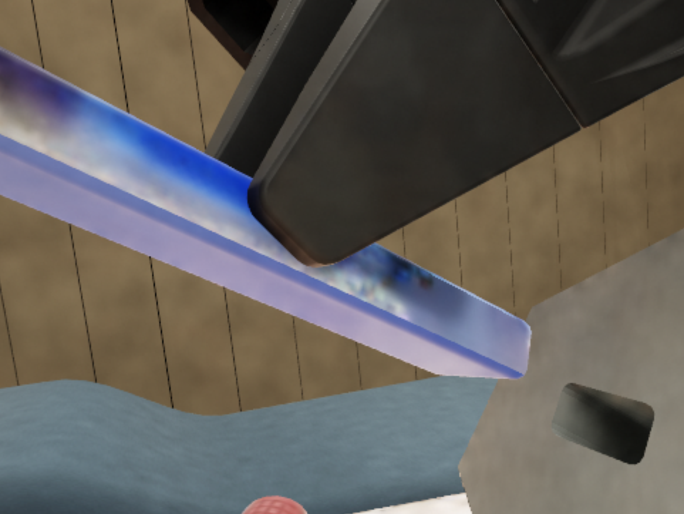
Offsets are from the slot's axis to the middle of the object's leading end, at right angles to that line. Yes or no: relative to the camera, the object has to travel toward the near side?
Yes
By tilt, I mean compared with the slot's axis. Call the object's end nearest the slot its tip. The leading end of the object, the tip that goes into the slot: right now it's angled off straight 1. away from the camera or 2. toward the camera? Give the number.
1
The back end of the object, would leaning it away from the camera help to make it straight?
Yes
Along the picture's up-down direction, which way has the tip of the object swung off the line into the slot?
Upward
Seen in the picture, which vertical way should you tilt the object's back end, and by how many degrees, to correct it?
Up, 4°
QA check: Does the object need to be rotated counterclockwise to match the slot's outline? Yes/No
No
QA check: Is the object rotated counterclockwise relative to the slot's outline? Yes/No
Yes
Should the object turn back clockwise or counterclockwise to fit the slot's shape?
clockwise
